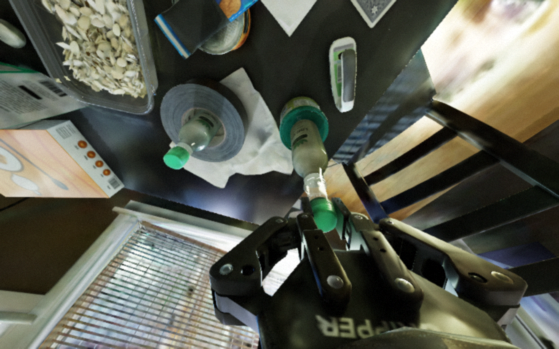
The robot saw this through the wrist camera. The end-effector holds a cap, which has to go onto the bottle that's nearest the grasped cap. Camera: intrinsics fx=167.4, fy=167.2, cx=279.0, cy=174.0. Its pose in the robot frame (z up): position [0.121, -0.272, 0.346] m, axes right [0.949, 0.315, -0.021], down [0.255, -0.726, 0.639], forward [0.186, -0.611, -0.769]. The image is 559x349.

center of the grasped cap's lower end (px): [319, 207]
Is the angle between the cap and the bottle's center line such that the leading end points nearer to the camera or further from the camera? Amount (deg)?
further, 14 degrees
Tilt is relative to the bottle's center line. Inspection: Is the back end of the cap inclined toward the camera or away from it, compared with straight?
The back end is inclined 14° toward the camera.
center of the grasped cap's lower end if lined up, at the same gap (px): [319, 207]
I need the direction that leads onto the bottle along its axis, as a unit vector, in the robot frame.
[0.00, 0.00, -1.00]
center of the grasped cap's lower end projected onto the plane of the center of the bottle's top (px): [318, 199]
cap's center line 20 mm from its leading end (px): [323, 221]
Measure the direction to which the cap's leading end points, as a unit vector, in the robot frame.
[0.11, -0.22, -0.97]
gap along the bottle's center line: 10.1 mm
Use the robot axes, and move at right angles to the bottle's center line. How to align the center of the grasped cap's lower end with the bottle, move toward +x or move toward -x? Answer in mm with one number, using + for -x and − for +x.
+0.1
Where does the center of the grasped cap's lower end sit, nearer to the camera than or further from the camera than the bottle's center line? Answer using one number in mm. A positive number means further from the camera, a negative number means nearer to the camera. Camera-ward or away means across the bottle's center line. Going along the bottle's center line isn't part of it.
0.0
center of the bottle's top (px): [318, 199]
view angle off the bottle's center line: 49 degrees
